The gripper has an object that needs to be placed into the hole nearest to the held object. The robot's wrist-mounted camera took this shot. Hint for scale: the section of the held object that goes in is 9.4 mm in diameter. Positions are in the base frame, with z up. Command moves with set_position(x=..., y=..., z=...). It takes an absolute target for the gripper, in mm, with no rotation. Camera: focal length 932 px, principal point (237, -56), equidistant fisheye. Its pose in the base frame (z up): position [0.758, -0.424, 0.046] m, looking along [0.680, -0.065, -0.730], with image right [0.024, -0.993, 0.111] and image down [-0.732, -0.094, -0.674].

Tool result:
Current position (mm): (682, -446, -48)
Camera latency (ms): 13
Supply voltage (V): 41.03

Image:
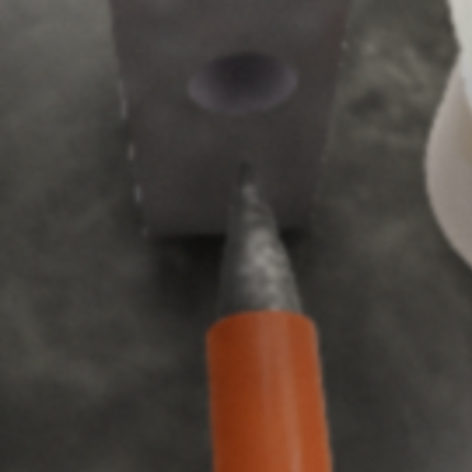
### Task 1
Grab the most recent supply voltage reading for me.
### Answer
41.03 V

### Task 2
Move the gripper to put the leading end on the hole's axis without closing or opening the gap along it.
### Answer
set_position(x=682, y=-447, z=-48)
